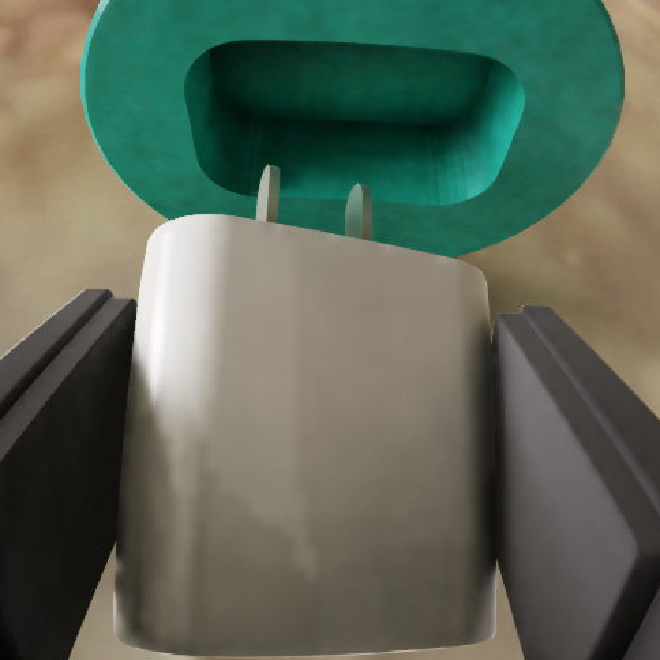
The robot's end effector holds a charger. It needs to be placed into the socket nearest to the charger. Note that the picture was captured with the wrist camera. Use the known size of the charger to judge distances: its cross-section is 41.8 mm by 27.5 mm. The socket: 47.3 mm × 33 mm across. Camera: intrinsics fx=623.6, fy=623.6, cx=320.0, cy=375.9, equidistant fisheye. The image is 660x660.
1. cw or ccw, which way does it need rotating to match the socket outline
ccw
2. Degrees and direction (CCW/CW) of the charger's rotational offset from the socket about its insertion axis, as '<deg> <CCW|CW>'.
18 CW
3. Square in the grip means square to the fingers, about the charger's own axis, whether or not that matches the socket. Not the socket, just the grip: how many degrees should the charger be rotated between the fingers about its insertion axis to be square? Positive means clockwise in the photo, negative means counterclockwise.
-19°
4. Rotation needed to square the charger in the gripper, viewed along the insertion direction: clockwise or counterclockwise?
Counterclockwise
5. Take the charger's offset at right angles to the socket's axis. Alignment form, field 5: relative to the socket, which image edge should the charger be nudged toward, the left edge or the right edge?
Right edge
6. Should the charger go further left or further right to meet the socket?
right
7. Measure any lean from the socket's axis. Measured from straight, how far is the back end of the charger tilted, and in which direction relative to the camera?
6°, away from the camera
